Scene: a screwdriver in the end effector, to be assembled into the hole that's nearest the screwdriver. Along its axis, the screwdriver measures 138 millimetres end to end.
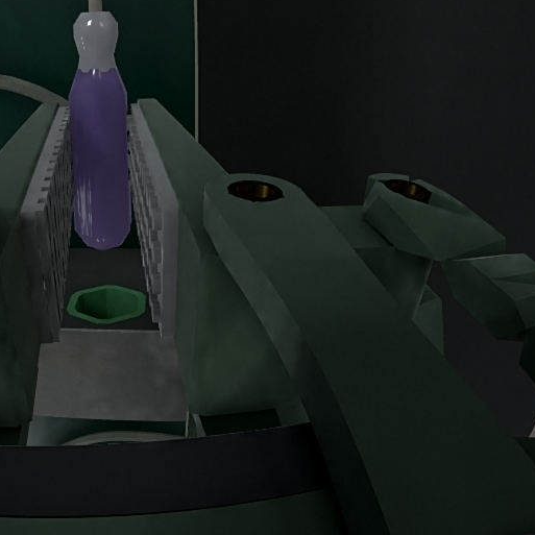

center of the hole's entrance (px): (106, 302)
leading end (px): (104, 241)
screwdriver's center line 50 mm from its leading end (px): (96, 59)
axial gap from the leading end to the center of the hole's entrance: 25.2 mm
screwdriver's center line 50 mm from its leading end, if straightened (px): (99, 59)
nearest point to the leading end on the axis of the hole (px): (104, 229)
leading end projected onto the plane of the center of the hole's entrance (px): (107, 319)

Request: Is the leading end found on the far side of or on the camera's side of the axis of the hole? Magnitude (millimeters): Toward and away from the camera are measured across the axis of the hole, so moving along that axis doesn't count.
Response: camera's side, 10.5 mm

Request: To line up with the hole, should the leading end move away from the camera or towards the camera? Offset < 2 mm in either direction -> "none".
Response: away

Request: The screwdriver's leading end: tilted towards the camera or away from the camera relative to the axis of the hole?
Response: away

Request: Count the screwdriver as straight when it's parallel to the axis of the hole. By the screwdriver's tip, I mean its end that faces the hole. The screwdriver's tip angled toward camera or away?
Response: away

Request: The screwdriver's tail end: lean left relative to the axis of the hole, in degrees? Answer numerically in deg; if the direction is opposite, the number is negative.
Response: +1
